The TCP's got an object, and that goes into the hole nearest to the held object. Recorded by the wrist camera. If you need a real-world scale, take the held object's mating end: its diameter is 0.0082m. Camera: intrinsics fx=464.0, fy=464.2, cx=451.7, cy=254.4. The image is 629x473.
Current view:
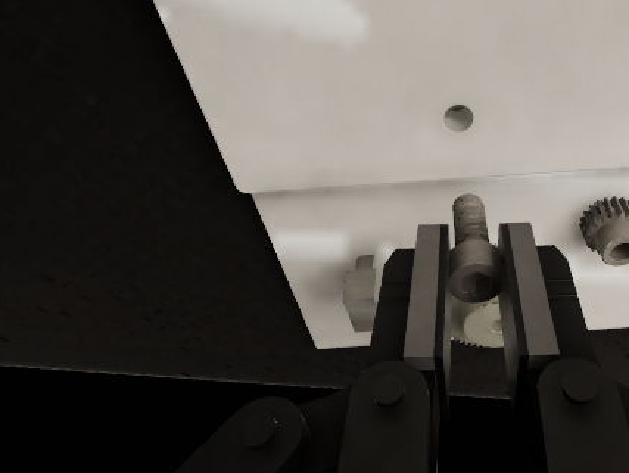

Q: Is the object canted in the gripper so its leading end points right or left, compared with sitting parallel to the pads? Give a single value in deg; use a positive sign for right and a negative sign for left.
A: -3
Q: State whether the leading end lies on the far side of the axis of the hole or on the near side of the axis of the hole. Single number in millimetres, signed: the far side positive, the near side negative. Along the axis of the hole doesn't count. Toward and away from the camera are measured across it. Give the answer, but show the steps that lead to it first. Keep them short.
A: Leading end at [468, 206], hole at [458, 118]
Gap along the axis ≈ 34.5 mm
Pushed straight in, it lands at [459, 138]
Its miss has a component of 19.1 px to the far side
Scale that way ≈ 2.89 px/mm
Offset = 19.1 / 2.89 = 6.6 mm
Final answer: 6.6
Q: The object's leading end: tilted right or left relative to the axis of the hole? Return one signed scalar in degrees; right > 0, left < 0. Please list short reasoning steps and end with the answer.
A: Leading end at [468, 206]
20 mm back along its center line: [473, 258]
If it were straight, that would be at [475, 259]
The difference has a component of 1.4 px left
At about 4.31 px/mm, that's 1.4 / 4.31 = 0.3 mm
Its tail end leans asin(0.3 / 20) = 1° that way, so its leading end points right
Final answer: 1
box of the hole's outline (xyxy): [443, 105, 473, 132]
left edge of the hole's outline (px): [443, 121]
